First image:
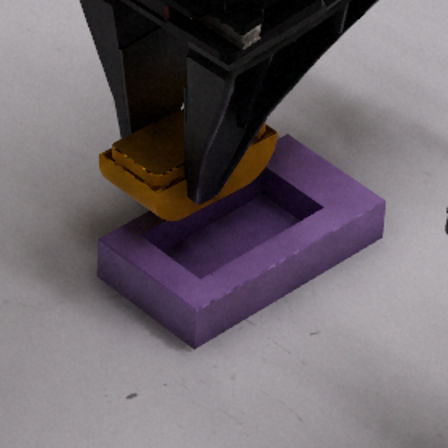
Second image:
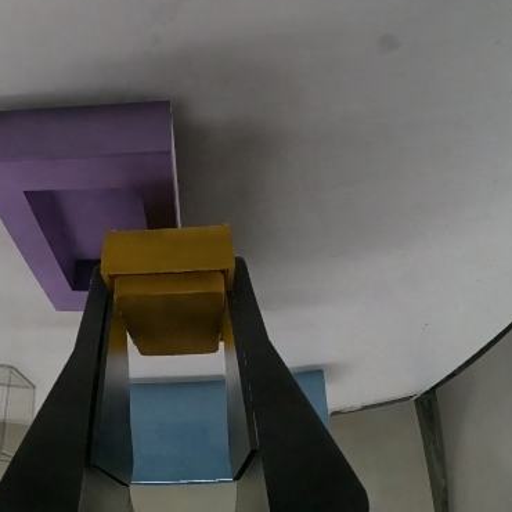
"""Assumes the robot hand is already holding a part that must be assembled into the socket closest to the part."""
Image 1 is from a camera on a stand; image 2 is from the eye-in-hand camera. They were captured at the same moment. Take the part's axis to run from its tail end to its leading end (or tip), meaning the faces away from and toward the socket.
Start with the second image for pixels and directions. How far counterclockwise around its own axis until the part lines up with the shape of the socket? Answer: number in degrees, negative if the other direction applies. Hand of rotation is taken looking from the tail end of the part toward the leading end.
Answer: 0
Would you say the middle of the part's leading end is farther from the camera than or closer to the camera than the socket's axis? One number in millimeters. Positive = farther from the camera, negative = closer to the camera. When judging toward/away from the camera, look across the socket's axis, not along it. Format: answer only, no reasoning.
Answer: -6
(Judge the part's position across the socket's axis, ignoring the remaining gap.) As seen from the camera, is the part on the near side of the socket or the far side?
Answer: near
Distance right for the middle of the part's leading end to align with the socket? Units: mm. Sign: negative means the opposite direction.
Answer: -23
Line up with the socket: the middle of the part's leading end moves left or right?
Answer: Left
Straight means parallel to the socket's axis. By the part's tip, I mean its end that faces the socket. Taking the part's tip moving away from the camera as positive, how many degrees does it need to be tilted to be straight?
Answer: 3°
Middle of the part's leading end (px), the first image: [186, 182]
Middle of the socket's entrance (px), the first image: [233, 221]
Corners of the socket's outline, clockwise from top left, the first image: [140, 235], [264, 165], [324, 207], [200, 279]
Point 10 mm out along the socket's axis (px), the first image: [234, 201]
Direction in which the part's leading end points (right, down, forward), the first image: [-0.09, 0.79, 0.61]
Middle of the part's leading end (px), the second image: [173, 257]
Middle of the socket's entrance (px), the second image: [99, 249]
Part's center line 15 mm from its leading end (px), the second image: [174, 302]
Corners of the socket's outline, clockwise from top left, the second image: [22, 190], [140, 186], [158, 290], [72, 291]
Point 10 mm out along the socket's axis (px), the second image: [97, 276]
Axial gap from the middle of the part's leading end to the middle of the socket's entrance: 5 mm
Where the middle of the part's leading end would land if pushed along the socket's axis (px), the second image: [173, 242]
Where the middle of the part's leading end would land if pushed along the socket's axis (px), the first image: [185, 193]
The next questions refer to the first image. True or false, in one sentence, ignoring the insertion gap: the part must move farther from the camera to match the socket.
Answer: False, it must not move farther from the camera.
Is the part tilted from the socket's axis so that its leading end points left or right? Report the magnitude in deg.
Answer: 2° left
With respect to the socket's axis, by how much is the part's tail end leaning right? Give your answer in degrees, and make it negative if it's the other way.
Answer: 2
